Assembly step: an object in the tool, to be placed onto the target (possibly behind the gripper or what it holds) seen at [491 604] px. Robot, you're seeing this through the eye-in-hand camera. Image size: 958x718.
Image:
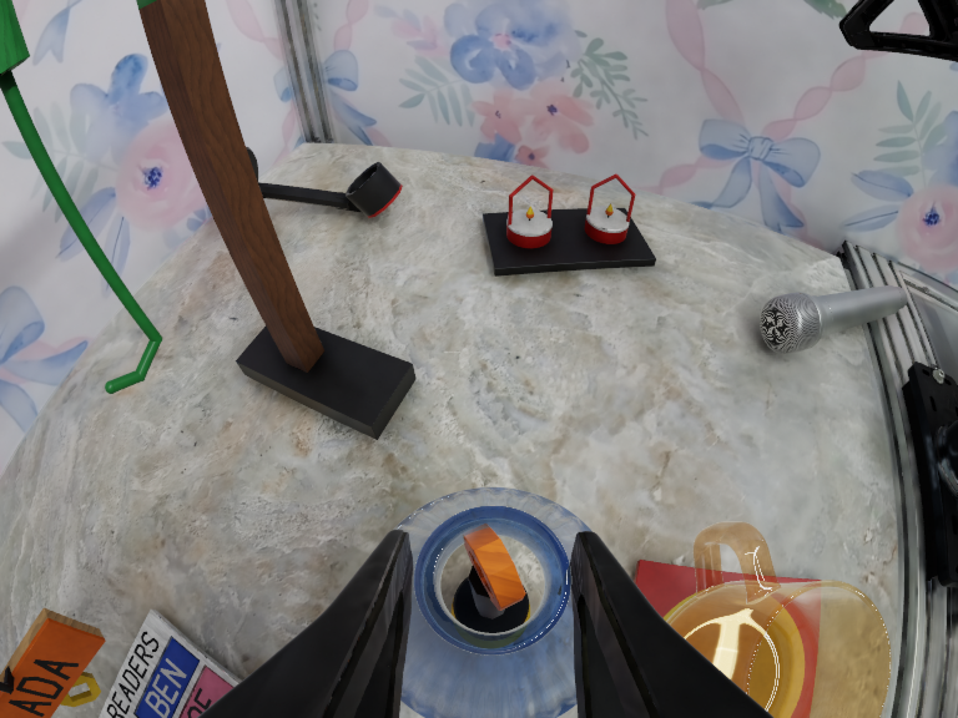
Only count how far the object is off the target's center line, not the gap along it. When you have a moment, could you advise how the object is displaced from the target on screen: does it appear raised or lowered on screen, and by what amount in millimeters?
Lowered, 2 mm
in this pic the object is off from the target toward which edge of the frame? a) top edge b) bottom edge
b
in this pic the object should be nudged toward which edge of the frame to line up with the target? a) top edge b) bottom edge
a
